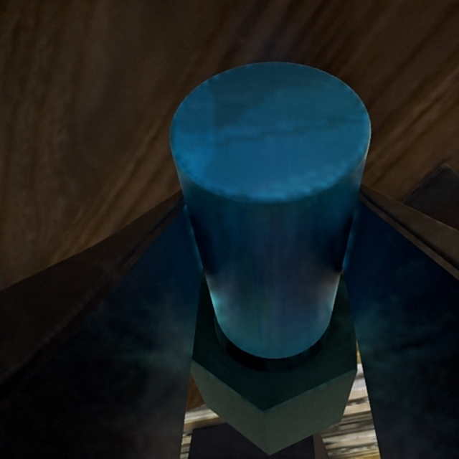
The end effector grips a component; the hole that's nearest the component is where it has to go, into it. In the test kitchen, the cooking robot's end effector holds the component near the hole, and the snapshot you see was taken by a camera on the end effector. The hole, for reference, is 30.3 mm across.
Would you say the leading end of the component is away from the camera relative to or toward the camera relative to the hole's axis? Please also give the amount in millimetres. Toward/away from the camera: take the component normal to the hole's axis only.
Away, 0.2 mm
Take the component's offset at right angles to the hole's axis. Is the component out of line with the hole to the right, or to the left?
right
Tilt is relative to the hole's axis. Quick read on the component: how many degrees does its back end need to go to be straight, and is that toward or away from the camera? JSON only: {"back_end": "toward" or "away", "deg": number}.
{"back_end": "away", "deg": 2.7}
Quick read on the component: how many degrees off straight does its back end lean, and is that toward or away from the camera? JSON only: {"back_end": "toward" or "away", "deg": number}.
{"back_end": "toward", "deg": 2.7}
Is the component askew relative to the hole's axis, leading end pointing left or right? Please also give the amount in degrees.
Left, 0.7°
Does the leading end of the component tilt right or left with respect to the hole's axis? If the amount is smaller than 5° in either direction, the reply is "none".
none
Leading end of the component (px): (272, 302)
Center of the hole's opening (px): (271, 315)
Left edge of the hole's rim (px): (213, 318)
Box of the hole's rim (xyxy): [214, 266, 329, 372]
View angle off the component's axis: 25.7°
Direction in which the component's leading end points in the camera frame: [0.09, 0.57, 0.82]
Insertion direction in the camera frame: [0.10, 0.61, 0.79]
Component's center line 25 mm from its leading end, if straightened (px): (269, 244)
